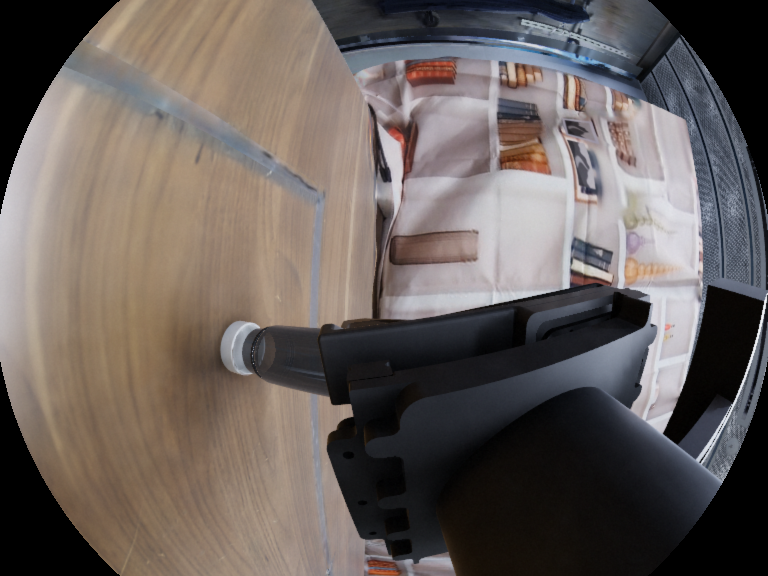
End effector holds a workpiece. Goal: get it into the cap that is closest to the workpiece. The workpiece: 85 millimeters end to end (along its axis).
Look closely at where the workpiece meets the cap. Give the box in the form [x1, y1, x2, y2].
[240, 280, 390, 430]
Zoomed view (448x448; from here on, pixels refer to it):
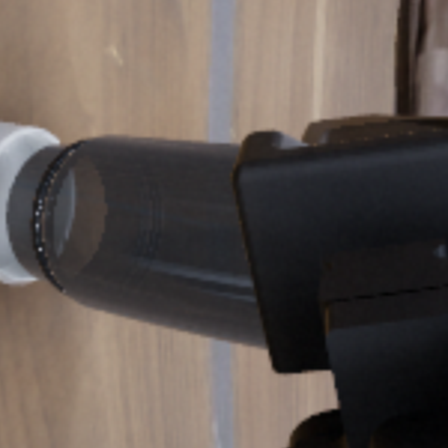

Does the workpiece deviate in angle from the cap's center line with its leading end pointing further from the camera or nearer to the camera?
further

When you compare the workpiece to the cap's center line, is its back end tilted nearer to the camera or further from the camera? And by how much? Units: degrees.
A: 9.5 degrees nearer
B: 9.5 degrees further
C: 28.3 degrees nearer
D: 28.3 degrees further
A

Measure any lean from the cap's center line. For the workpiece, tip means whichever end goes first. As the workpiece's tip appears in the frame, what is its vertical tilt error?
Tip tilted down

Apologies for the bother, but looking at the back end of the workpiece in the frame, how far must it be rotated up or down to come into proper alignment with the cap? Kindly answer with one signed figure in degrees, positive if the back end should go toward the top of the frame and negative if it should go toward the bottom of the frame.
-1.5°

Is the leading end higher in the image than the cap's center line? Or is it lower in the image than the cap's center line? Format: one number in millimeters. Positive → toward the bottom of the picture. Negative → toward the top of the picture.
-0.2
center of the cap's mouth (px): [29, 207]
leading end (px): [59, 213]
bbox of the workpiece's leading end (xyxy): [6, 143, 106, 282]
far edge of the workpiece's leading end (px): [105, 223]
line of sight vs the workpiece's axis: 43.3 degrees
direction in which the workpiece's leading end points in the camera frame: [-0.93, 0.02, 0.36]
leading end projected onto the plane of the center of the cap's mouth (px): [29, 206]
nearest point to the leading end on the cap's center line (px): [58, 214]
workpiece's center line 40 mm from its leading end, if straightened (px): [220, 247]
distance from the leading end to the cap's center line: 0.2 mm
